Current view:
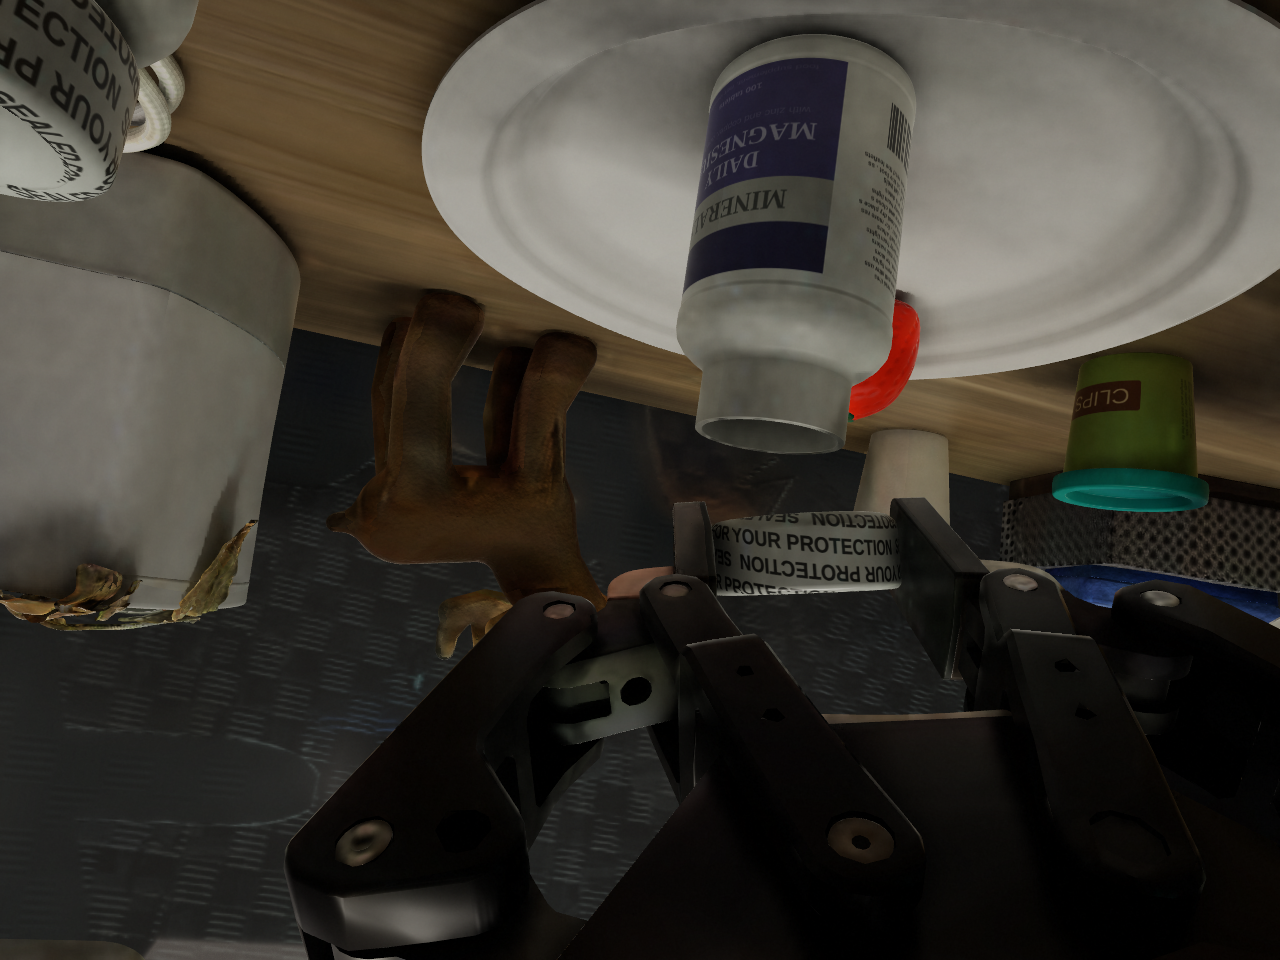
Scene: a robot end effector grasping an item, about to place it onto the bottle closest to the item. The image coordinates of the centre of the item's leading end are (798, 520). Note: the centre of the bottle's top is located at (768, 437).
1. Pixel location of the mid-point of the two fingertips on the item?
(795, 540)
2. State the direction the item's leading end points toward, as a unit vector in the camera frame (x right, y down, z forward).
[-0.04, -0.99, 0.14]
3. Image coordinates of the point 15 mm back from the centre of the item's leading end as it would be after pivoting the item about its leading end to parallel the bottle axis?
(790, 590)
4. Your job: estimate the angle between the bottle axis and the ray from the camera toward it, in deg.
77 deg
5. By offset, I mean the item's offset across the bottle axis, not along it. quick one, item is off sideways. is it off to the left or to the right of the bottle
to the right
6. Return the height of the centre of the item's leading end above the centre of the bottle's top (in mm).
16.5 mm
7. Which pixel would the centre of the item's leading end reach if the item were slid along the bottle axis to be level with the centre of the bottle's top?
(808, 445)
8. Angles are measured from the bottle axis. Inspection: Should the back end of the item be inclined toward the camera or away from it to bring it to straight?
The back end should be inclined 2° toward the camera.
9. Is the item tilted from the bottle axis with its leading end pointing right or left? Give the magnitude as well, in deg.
Left, 11 deg
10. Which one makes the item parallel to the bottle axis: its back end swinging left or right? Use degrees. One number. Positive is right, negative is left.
-11
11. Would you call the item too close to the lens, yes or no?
No
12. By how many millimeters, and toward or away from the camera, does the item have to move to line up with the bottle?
3.0 mm toward the camera.
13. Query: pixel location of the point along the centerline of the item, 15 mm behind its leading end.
(803, 590)
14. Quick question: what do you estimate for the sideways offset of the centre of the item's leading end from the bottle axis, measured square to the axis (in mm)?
9.0 mm
